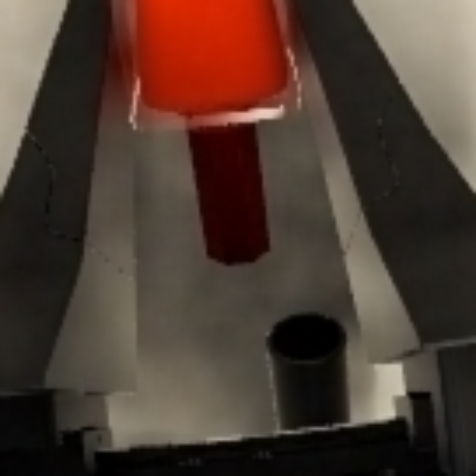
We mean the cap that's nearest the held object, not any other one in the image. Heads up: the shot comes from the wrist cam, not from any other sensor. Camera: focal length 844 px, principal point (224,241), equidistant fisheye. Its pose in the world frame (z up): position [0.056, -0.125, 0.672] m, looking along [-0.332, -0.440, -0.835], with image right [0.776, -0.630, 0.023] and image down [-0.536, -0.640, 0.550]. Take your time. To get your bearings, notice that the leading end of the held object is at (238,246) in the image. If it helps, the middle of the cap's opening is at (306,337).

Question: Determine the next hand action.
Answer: Shift the held object 11.2 mm to the right and 1.2 mm nearer to the camera. Then slide it straight in.
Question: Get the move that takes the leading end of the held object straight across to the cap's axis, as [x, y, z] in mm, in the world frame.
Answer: [9.5, -5.9, 1.1]
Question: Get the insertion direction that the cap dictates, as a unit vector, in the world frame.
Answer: [-0.52, -0.85, 0.00]
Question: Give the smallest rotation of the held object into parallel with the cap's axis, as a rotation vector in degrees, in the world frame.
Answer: [-1, 0, 0]
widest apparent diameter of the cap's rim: 69 px
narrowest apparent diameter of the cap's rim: 45 px
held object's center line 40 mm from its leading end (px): (210,49)
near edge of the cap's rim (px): (310,360)
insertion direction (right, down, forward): [0.13, 0.83, 0.55]
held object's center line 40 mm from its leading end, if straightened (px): (209,49)
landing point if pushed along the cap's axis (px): (252,340)
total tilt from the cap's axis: 1°
